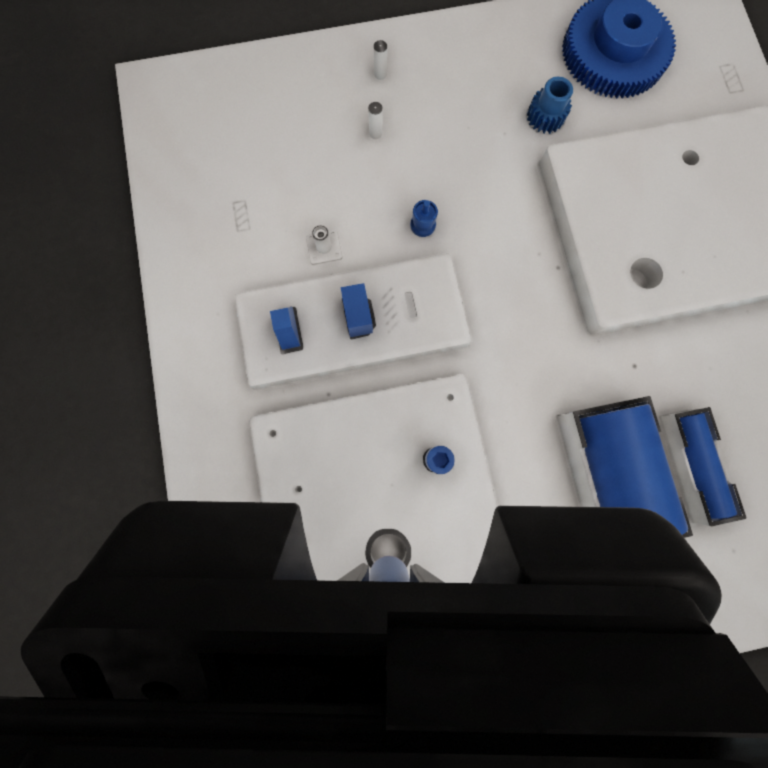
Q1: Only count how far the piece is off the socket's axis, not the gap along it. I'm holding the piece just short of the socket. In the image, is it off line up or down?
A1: down
